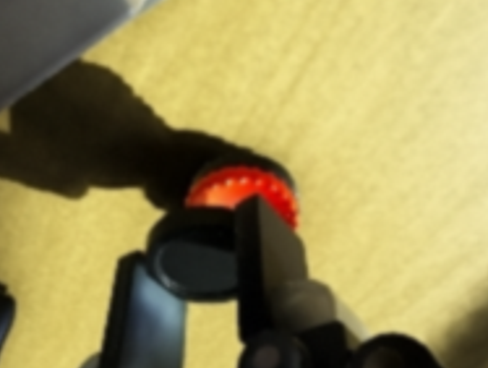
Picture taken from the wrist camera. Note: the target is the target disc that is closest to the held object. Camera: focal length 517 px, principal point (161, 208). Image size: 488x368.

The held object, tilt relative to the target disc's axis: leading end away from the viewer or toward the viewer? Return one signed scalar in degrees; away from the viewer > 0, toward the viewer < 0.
-7.8
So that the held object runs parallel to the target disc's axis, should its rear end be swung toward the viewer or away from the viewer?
Toward
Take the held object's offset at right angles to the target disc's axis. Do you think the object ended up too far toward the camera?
Yes
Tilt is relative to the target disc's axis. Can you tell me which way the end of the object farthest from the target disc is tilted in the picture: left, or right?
Right
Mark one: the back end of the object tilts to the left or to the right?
right
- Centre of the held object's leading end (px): (207, 247)
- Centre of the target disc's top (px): (239, 225)
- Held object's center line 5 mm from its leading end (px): (207, 262)
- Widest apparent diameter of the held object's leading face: 125 px
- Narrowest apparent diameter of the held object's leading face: 80 px
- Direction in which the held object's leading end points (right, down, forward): [0.07, -0.71, 0.70]
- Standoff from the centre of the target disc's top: 13.5 mm
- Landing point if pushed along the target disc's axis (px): (210, 215)
